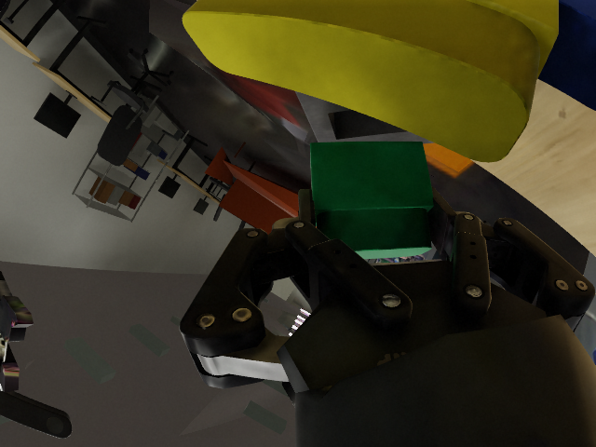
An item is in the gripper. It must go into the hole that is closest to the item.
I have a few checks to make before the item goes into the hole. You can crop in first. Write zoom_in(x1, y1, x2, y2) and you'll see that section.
zoom_in(200, 20, 500, 320)
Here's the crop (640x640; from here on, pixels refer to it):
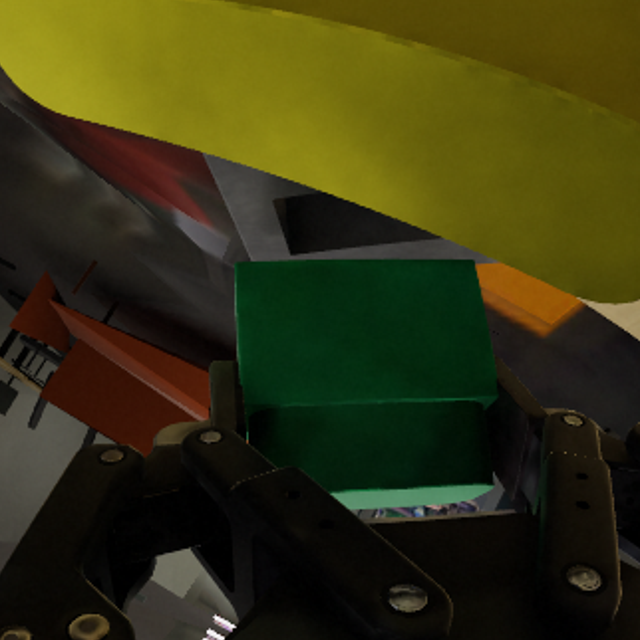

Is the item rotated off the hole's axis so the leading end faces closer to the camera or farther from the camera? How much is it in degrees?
farther, 1°

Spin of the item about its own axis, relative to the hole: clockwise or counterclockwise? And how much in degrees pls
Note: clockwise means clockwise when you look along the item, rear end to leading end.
clockwise, 13°

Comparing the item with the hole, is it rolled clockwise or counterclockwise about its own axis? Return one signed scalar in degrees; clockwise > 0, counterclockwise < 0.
13

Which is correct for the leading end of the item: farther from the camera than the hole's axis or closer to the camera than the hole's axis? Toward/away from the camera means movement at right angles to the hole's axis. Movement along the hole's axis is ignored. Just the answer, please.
closer

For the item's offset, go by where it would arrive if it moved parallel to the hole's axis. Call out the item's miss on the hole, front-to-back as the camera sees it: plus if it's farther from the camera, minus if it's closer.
-8.8 mm

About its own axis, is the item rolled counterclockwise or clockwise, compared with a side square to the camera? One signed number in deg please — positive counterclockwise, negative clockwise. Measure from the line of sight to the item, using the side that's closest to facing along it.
-12

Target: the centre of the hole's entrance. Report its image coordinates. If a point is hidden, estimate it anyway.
x=387, y=216

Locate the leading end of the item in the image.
x=350, y=287

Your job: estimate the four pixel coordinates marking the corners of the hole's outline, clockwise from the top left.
x=271, y=199, x=498, y=174, x=486, y=234, x=290, y=255

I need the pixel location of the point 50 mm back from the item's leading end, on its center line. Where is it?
x=369, y=467

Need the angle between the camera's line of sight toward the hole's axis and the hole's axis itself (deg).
57°

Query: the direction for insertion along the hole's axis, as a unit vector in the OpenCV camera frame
[-0.02, -0.97, 0.26]

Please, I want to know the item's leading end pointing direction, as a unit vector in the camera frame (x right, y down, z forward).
[-0.03, -0.96, 0.27]

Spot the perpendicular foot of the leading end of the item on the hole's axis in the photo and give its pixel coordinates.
x=400, y=295

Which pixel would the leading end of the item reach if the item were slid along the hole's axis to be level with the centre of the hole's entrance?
x=339, y=206
